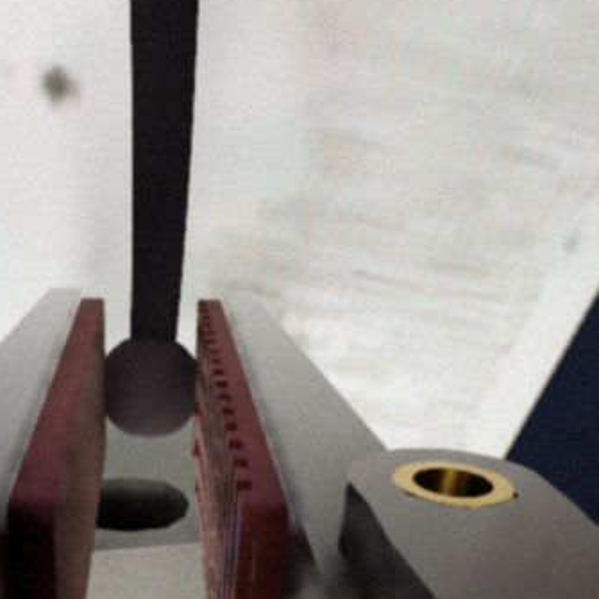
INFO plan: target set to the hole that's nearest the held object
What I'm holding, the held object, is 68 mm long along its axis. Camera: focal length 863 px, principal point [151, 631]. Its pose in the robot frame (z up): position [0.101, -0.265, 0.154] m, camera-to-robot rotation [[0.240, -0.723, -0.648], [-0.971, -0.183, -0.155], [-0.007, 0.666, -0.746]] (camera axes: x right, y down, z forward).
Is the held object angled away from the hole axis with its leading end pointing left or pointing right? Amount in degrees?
0 deg
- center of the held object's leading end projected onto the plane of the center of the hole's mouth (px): [149, 515]

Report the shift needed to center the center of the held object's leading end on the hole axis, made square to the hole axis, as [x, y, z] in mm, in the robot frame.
[-0.8, 3.3, -3.2]
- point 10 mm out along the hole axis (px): [126, 446]
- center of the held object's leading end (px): [149, 436]
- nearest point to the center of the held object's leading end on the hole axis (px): [126, 425]

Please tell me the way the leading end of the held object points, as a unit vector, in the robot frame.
[-0.97, -0.23, 0.08]
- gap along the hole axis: 13.4 mm
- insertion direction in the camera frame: [-0.01, 0.75, 0.67]

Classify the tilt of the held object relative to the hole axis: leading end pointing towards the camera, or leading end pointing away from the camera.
towards

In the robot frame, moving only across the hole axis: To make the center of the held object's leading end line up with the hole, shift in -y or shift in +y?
+y
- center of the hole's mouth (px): [127, 503]
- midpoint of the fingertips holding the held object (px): [150, 383]

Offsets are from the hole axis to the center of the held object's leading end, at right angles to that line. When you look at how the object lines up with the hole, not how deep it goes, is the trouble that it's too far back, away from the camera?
No
